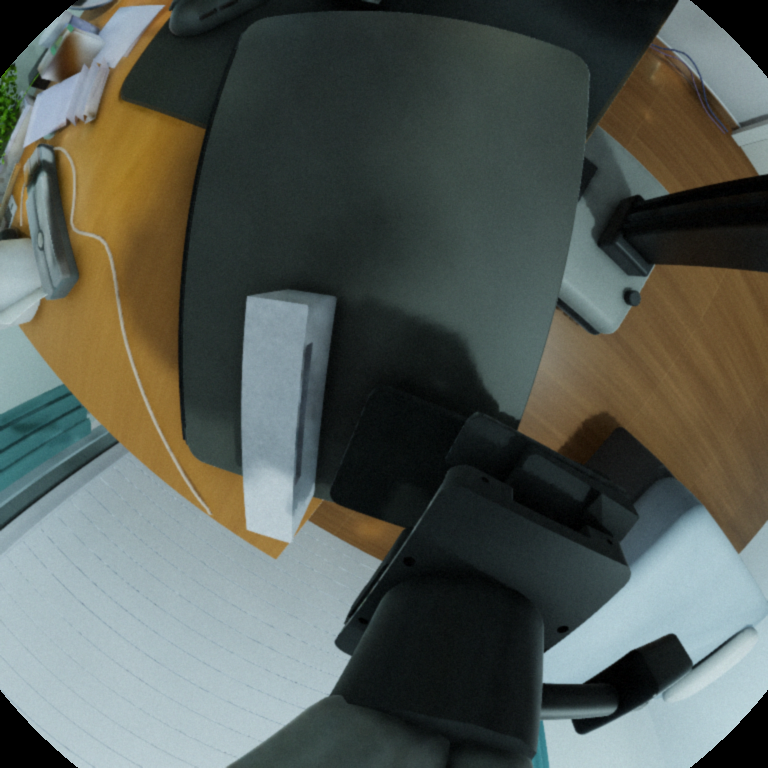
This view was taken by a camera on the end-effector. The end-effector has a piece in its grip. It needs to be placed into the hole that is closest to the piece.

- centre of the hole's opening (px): [302, 419]
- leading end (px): [348, 445]
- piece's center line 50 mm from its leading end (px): [434, 477]
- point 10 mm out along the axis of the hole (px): [321, 423]
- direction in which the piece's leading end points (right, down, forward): [-0.92, -0.38, -0.07]
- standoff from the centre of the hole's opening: 23 mm
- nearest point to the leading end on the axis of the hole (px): [348, 429]
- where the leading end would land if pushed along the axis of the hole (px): [305, 435]
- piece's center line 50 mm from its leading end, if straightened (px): [442, 463]
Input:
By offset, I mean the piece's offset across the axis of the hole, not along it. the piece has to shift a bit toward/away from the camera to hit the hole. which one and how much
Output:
toward, 14 mm
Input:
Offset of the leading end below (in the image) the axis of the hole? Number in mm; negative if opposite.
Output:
8
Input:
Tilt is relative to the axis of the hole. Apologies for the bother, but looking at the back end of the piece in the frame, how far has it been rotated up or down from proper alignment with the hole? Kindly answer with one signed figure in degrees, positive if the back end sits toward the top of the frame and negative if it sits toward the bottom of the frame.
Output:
-9°
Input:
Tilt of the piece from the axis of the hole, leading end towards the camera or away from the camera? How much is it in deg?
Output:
towards, 8°
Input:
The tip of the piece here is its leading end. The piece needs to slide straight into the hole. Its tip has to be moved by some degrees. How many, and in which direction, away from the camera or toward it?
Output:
8 degrees, away from the camera.
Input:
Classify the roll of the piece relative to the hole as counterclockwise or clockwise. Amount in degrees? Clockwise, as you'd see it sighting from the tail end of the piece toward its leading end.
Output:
0°
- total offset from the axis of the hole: 16 mm
